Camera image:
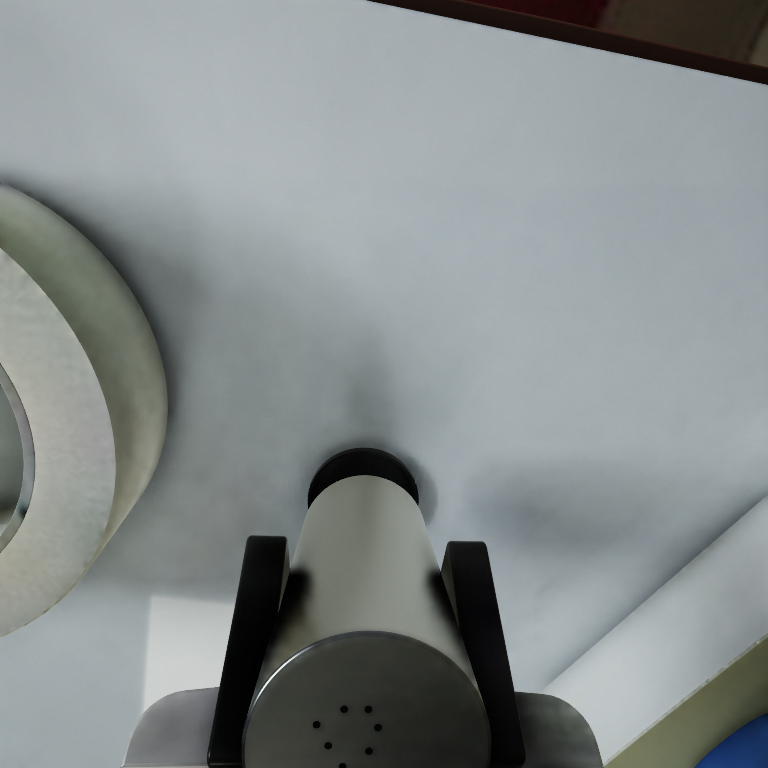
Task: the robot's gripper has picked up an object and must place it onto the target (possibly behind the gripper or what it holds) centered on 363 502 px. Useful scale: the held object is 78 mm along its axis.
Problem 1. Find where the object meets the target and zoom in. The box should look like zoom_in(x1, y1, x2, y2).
zoom_in(110, 298, 580, 768)
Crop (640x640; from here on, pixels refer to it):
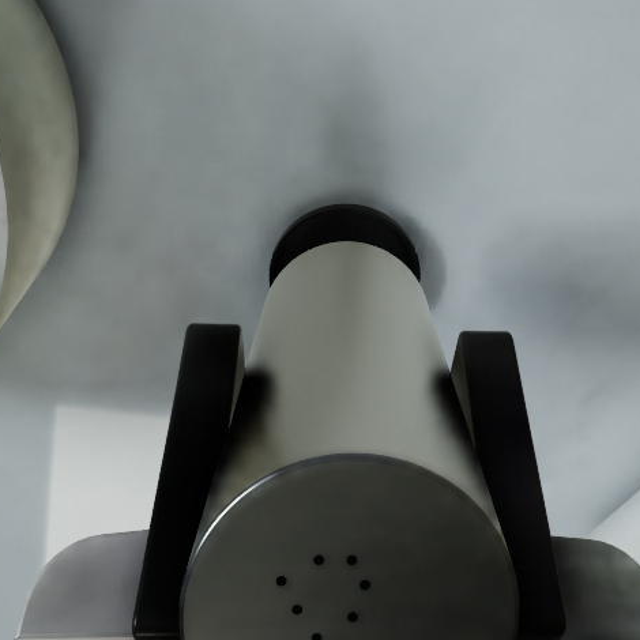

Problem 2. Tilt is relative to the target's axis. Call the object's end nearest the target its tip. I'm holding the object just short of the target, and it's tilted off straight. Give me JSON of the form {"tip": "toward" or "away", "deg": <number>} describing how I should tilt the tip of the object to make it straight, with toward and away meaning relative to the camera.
{"tip": "toward", "deg": 12}

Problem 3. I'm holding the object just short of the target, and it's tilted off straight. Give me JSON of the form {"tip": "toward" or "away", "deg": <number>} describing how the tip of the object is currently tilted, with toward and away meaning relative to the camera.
{"tip": "away", "deg": 12}
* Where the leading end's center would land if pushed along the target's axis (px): (345,265)

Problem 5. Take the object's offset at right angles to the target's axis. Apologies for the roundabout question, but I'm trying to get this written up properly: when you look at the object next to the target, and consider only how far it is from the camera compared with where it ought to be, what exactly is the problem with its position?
It's too close to the camera
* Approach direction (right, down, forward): [-0.04, -0.31, 0.95]

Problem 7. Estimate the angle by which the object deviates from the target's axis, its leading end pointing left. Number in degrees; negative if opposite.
0
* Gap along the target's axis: 22.6 mm
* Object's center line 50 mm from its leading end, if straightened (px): (347,536)
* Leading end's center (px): (345,323)
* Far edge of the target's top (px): (345,343)
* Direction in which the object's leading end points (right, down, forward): [-0.04, -0.10, 0.99]
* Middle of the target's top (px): (344,277)
